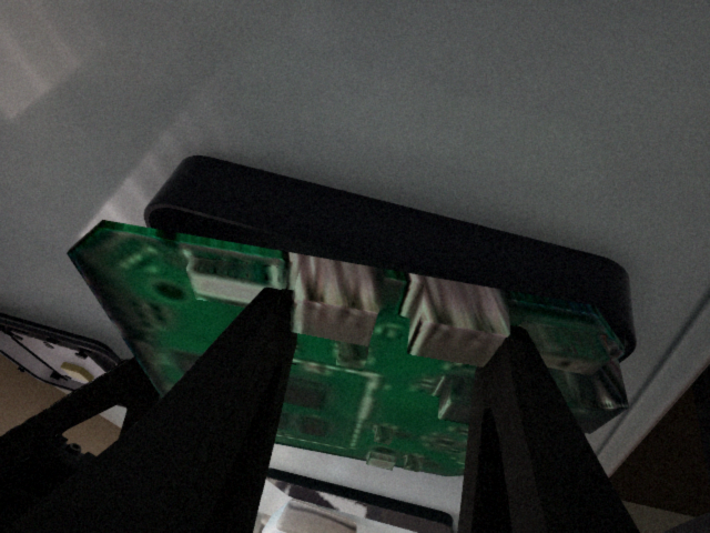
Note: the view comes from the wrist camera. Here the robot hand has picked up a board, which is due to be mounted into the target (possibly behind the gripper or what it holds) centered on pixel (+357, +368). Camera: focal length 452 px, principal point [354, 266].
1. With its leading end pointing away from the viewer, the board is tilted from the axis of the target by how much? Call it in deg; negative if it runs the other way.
3

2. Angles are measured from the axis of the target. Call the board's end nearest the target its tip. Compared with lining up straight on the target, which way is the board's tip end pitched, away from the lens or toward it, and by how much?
Away from the lens, 3°

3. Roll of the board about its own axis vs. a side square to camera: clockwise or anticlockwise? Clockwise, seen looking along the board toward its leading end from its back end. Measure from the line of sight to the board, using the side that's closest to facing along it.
Anticlockwise

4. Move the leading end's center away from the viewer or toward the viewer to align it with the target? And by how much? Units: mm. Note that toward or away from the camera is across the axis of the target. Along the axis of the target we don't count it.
Away, 15.3 mm

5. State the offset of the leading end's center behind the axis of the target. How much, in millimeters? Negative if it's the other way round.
-15.3

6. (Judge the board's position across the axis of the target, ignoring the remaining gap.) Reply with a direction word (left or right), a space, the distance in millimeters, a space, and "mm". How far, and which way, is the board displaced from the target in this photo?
left 5.2 mm

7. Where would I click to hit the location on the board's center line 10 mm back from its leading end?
[324, 426]

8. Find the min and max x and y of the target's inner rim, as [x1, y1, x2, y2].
[137, 198, 648, 463]

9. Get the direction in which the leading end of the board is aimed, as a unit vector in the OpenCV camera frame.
[0.16, -0.77, 0.62]

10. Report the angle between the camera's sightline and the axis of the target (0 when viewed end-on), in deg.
67°

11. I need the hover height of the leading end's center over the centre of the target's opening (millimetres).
14.0 mm

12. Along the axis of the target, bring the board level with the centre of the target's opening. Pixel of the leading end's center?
[347, 340]

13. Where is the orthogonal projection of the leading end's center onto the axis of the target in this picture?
[344, 412]
